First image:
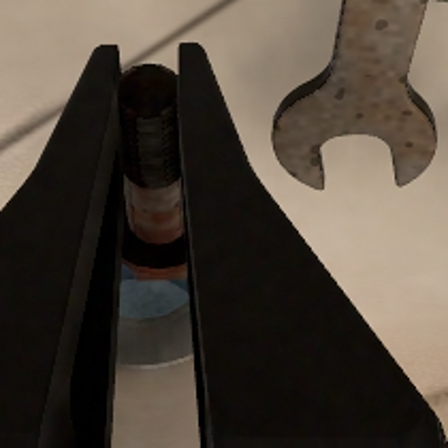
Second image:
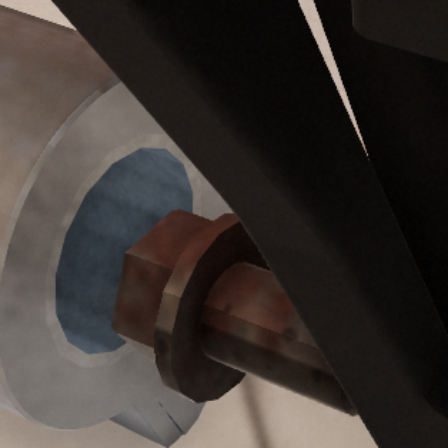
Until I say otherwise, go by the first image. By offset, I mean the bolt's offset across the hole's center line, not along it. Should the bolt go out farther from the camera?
Yes

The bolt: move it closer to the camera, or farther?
Farther

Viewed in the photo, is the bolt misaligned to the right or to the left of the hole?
Right

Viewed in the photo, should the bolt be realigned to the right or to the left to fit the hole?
Left
